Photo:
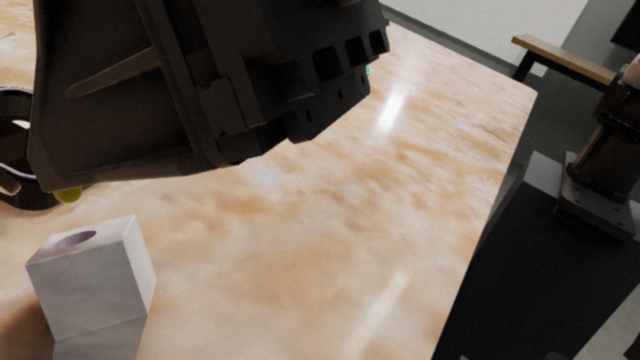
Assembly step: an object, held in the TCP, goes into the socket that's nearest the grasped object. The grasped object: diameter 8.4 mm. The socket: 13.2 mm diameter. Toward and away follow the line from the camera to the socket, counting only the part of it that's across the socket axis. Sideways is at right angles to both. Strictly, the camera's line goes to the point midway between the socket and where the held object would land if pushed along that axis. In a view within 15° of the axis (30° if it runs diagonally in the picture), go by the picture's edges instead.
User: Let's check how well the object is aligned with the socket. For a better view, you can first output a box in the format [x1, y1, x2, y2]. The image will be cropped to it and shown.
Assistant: [20, 160, 130, 270]
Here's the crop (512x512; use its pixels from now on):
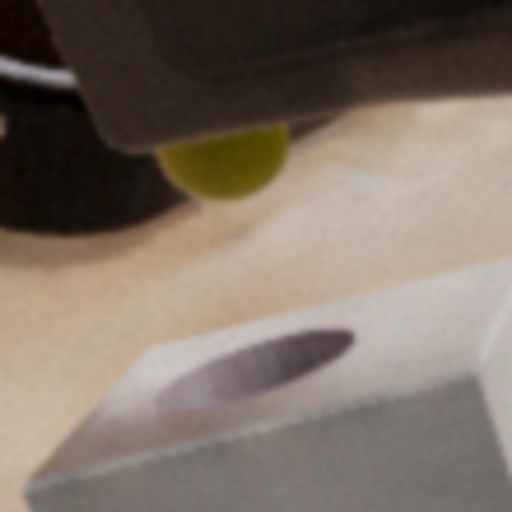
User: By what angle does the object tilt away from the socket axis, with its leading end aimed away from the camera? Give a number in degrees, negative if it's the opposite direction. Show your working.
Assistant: If it were straight, the object would be seen about 79° from end-on
It's seen about 78° from end-on
Its rear end leans 79 - 78 = 1° nearer to the camera, so its leading end points further from the camera
So: 1
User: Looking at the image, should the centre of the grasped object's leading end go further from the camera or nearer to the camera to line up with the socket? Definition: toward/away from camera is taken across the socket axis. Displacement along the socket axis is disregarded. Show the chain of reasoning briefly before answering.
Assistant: Leading end at (245, 197), socket at (256, 368)
Gap along the axis ≈ 13.2 mm
Pushed straight in, it lands at (310, 377)
Its miss has a component of 26.4 px nearer to the camera
Scale that way ≈ 3.79 px/mm
Offset = 26.4 / 3.79 = 7.0 mm
So: Further
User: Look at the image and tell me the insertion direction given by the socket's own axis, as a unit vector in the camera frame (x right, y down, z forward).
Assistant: [0.20, 0.94, 0.27]
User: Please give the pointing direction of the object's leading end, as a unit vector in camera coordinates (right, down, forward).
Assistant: [0.21, 0.93, 0.29]
